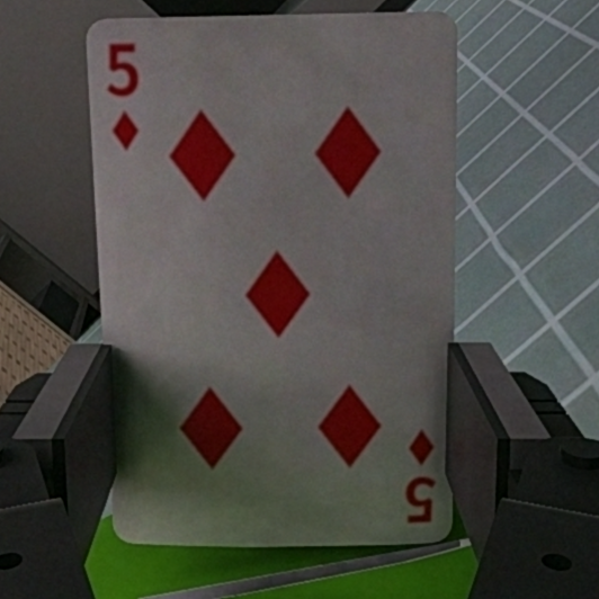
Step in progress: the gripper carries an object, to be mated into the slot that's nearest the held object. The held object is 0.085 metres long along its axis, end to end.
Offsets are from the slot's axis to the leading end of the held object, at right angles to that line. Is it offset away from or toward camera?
Away
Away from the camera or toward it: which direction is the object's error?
Away from the camera.
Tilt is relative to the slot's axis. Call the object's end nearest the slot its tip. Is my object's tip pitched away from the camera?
Yes.
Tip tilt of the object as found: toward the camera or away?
As found, the tip is tilted 1.6° away from the camera.
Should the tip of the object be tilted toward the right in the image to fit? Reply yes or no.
yes
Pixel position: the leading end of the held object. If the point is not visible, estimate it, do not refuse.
(281, 544)
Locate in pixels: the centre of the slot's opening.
(287, 578)
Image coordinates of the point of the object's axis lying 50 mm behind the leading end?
(276, 247)
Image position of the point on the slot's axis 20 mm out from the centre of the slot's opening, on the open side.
(262, 466)
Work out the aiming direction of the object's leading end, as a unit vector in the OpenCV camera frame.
[0.02, 0.99, 0.17]
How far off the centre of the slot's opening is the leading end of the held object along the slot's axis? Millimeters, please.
5 mm
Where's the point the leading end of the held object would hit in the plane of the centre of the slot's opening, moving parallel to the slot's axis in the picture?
(287, 572)
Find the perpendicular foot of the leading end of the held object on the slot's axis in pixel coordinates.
(280, 550)
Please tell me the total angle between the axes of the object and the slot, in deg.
10.6°
